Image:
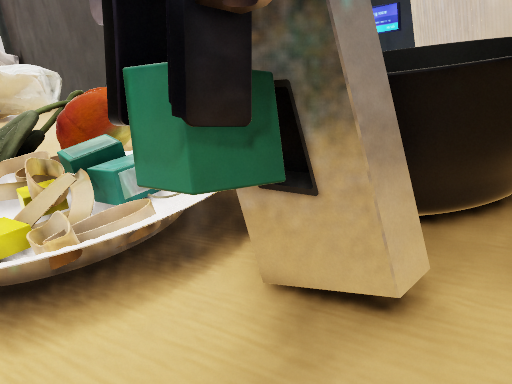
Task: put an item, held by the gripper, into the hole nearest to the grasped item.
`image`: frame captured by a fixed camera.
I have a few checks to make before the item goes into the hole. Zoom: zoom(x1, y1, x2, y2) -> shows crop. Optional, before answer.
zoom(100, 0, 370, 270)
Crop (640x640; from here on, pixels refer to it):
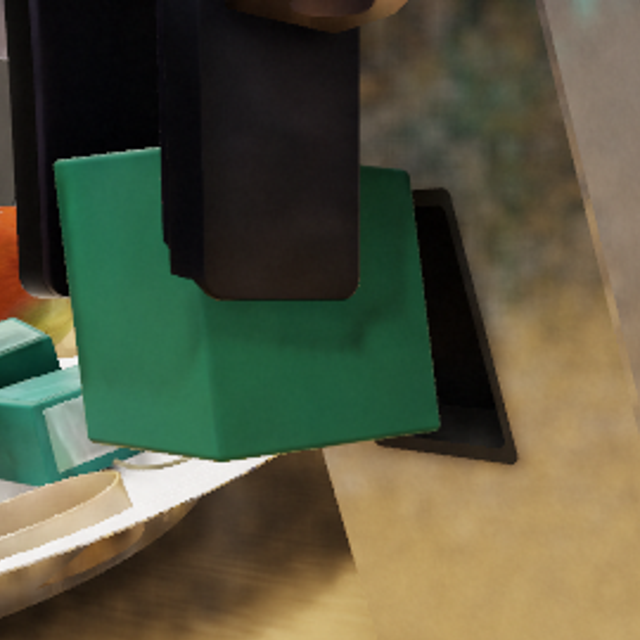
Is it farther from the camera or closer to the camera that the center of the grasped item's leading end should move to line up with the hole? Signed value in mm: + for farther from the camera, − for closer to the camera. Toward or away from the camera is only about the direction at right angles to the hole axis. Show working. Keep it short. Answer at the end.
Leading end at (358, 300), hole at (408, 327)
Gap along the axis ≈ 10.7 mm
Pushed straight in, it lands at (414, 282)
Its miss has a component of 19.1 px closer to the camera
Scale that way ≈ 5.52 px/mm
Offset = 19.1 / 5.52 = 3.5 mm
Answer: 3.5
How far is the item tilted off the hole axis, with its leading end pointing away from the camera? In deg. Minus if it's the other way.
7
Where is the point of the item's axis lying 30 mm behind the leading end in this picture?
(168, 294)
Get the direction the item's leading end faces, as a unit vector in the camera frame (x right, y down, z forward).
[0.65, -0.09, 0.76]
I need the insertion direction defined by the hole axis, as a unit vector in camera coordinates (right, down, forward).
[0.68, -0.31, 0.67]
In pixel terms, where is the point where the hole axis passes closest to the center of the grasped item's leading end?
(353, 346)
